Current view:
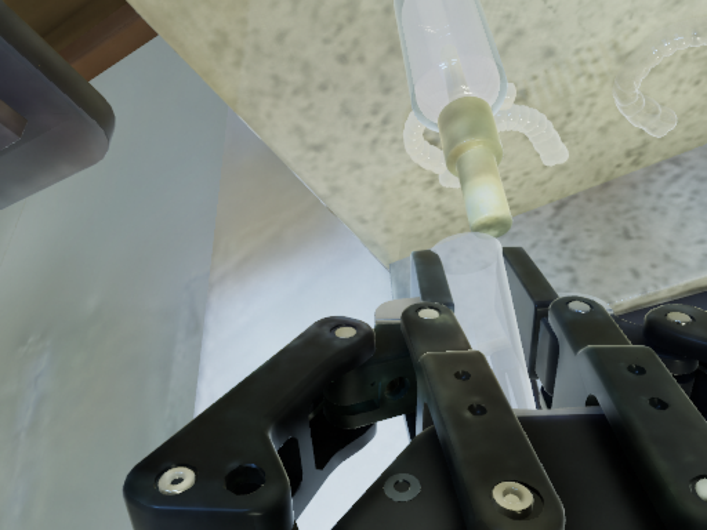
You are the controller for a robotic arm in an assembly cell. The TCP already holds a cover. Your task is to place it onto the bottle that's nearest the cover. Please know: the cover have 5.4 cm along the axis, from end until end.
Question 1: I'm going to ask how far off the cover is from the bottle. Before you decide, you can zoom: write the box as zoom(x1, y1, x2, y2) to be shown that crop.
zoom(330, 170, 580, 420)
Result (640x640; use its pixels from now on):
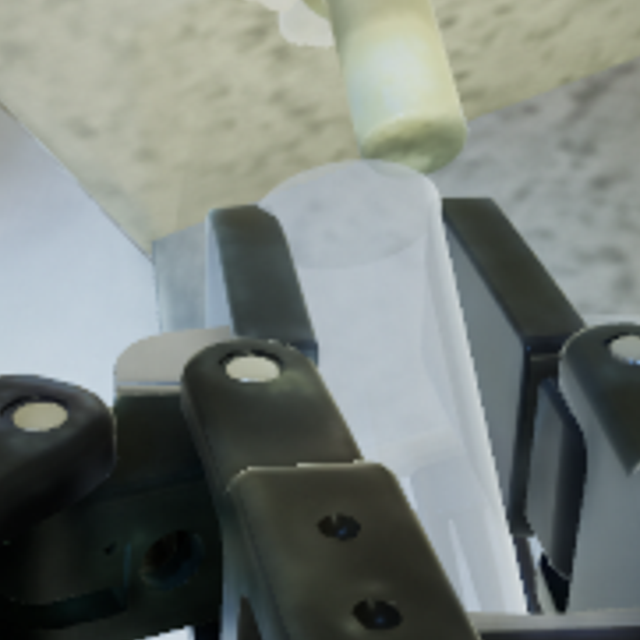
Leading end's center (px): (344, 217)
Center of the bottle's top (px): (415, 150)
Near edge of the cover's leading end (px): (330, 162)
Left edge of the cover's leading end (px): (252, 235)
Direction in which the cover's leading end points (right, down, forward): [-0.03, -0.82, 0.58]
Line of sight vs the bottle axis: 52.3 degrees
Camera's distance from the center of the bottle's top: 17.0 cm
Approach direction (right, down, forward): [-0.05, -0.81, 0.59]
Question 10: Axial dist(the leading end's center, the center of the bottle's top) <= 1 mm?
No
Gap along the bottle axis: 4.4 mm
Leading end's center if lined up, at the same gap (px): (422, 180)
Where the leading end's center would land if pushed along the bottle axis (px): (338, 187)
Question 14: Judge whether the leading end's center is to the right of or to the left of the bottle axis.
Left
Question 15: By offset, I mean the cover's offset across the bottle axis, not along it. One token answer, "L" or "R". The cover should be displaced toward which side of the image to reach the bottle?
R
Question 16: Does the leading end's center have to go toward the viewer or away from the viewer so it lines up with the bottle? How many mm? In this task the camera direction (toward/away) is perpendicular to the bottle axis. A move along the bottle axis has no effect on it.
Toward, 3.5 mm
